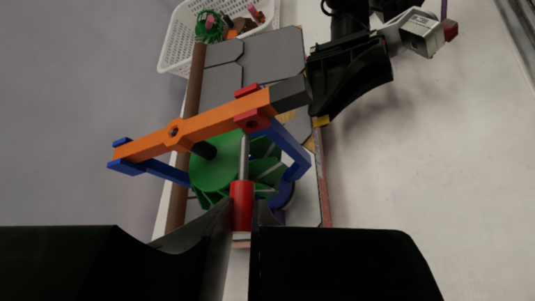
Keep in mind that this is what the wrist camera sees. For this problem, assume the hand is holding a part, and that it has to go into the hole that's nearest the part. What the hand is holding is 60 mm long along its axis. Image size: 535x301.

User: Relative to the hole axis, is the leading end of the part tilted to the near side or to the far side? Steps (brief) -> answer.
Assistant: If it were straight, the part would be seen about 60° from end-on
It's seen about 63° from end-on
Its rear end leans 63 - 60 = 3° to the far side, so its leading end points to the near side
Final answer: Near side

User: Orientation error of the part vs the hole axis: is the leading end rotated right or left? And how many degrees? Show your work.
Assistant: Leading end at (244, 135)
50 mm back along its center line: (241, 214)
If it were straight, that would be at (244, 213)
The difference has a component of 3.5 px left
At about 1.8 px/mm, that's 3.5 / 1.8 = 1.9 mm
Its rear end leans asin(1.9 / 50) = 2° that way, so its leading end points right
Final answer: Right, 2°
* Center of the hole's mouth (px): (252, 124)
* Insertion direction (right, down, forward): [-0.04, -0.89, 0.45]
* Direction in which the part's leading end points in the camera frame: [0.00, -0.91, 0.41]

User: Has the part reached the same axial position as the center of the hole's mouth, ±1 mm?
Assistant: No
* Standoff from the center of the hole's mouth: 8.8 mm
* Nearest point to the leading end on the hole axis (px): (252, 135)
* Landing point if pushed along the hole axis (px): (244, 123)
